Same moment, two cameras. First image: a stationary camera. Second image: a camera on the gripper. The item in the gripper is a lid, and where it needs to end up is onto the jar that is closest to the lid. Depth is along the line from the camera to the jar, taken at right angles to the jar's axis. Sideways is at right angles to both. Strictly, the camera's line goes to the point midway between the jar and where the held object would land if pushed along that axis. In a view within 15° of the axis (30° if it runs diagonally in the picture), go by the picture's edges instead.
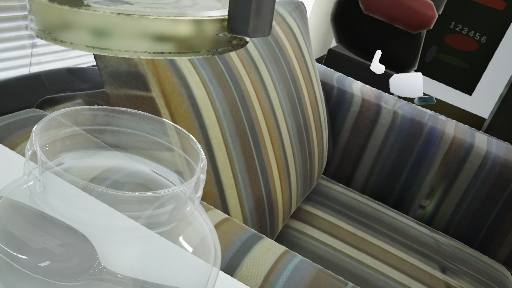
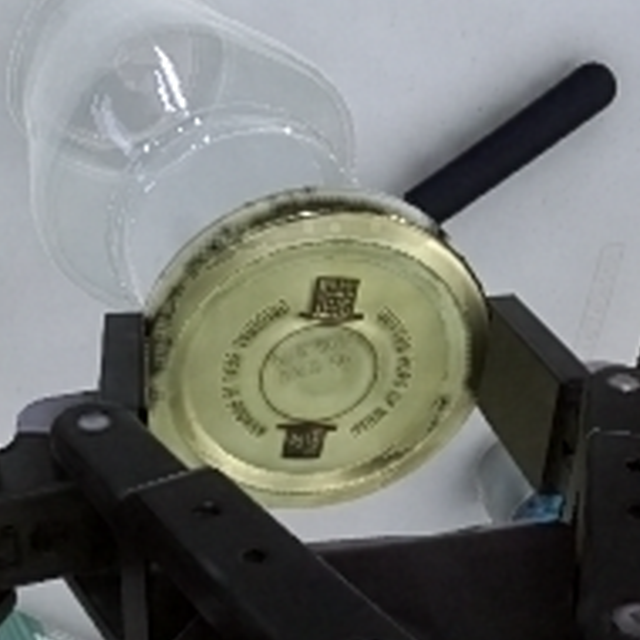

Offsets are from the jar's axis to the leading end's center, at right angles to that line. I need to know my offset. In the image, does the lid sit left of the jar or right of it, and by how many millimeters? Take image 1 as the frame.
Left of it, 0.8 mm
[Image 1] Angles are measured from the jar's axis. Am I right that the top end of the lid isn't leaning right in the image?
Yes
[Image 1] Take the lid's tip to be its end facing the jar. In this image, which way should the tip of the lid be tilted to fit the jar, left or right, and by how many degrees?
Left, 10 degrees
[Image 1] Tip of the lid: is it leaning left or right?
Right.
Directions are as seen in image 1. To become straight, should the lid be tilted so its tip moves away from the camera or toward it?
It should be tilted so its tip moves away from the camera.
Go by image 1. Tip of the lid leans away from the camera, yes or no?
No
